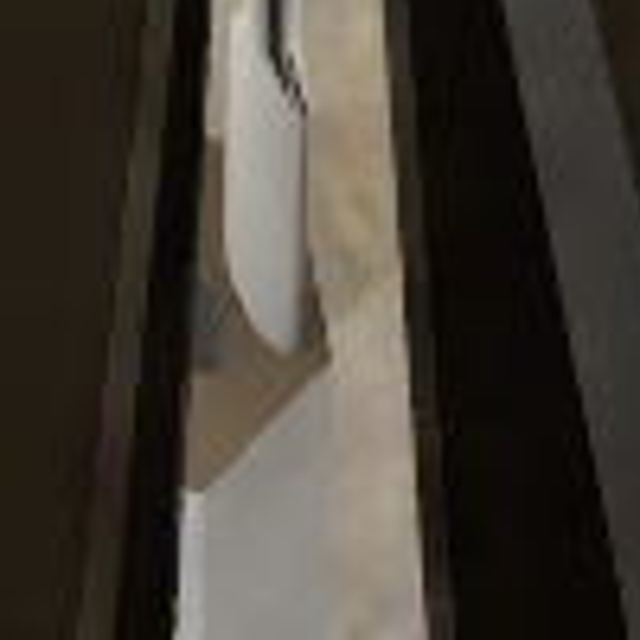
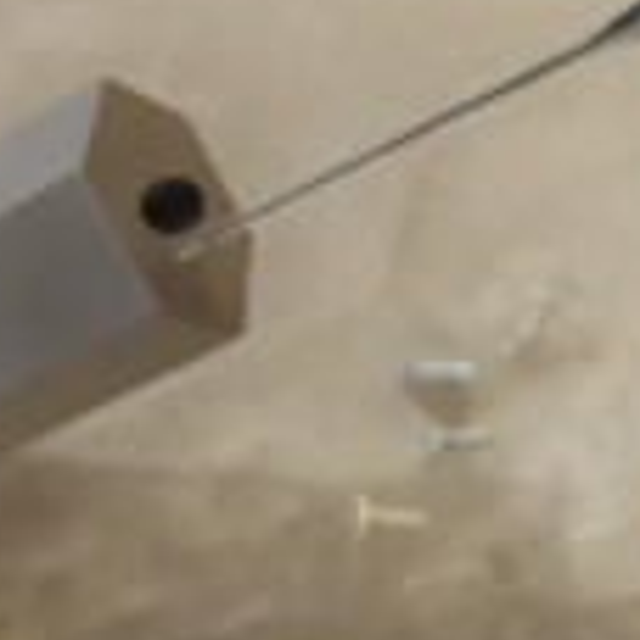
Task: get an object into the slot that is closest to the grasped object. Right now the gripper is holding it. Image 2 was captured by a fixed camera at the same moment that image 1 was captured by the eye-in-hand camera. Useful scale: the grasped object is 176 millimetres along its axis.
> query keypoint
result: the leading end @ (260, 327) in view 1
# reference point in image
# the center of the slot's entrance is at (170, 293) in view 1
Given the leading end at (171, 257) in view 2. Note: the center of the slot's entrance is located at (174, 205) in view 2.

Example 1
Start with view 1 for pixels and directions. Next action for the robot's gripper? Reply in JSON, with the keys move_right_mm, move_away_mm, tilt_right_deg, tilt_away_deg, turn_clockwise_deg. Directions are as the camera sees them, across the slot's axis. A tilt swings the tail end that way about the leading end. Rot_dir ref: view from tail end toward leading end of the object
{"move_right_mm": -4.9, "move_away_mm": 1.8, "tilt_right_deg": -1, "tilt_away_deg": 0, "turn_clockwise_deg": 0}
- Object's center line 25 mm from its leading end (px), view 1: (268, 102)
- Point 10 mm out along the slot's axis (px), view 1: (167, 207)
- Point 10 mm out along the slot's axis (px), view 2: (301, 136)
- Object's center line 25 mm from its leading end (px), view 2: (531, 74)
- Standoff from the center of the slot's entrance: 0.5 mm
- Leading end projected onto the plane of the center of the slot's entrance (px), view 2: (165, 260)
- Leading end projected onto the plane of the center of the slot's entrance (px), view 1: (260, 331)
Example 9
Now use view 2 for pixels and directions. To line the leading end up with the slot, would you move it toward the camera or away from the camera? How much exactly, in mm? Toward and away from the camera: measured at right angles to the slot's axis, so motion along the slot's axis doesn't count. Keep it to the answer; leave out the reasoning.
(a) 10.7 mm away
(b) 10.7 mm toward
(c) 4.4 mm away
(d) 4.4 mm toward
c
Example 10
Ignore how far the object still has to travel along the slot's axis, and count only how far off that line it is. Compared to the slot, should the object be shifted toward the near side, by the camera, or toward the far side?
Toward the far side, 4.4 mm.
